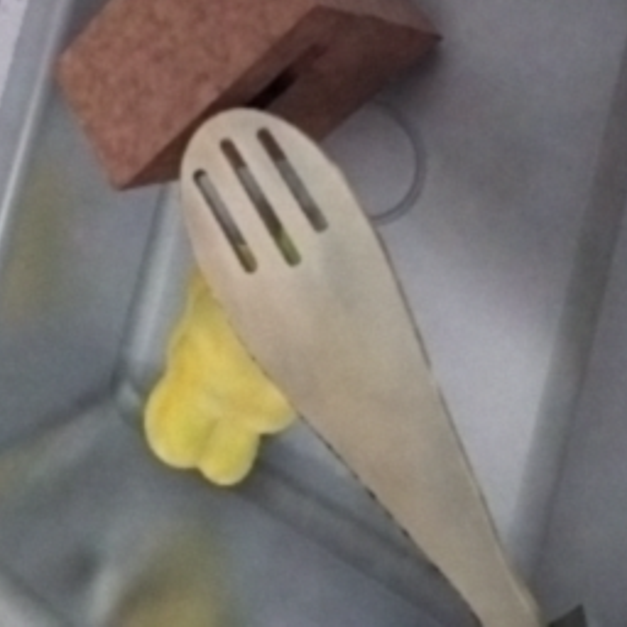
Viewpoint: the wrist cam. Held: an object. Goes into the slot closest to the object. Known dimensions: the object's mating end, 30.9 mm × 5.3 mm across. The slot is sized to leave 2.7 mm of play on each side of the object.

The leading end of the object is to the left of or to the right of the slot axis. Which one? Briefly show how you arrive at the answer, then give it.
Leading end at [210, 119], slot at [266, 96]
Gap along the axis ≈ 2.1 mm
Pushed straight in, it lands at [205, 110]
Its miss has a component of 59.1 px to the left
Scale that way ≈ 4.7 px/mm
Offset = 59.1 / 4.7 = 12.6 mm
Answer: left

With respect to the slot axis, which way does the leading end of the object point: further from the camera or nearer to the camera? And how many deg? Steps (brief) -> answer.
If it were straight, the object would be seen about 71° from end-on
It's seen about 71° from end-on
Its back end leans 71 - 71 = 0°
Answer: 0°

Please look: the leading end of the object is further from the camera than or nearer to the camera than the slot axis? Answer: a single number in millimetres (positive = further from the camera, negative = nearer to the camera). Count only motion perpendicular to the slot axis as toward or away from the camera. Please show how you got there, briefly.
Leading end at [210, 119], slot at [266, 96]
Gap along the axis ≈ 2.1 mm
Pushed straight in, it lands at [205, 110]
Its miss has a component of 21.0 px nearer to the camera
Scale that way ≈ 1.54 px/mm
Offset = 21.0 / 1.54 = 13.6 mm
Answer: -13.6

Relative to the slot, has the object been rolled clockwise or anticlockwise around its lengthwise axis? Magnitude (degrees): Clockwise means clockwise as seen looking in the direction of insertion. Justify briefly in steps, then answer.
Across its leading end, its midline runs from [188, 135] to [233, 103]
Matched to the slot, that would run from [193, 135] to [229, 102]
So it's rolled about 20° clockwise
Answer: 20° clockwise
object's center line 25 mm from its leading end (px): [276, 228]
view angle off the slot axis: 72°
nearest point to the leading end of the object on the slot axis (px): [271, 104]
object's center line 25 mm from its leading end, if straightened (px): [276, 227]
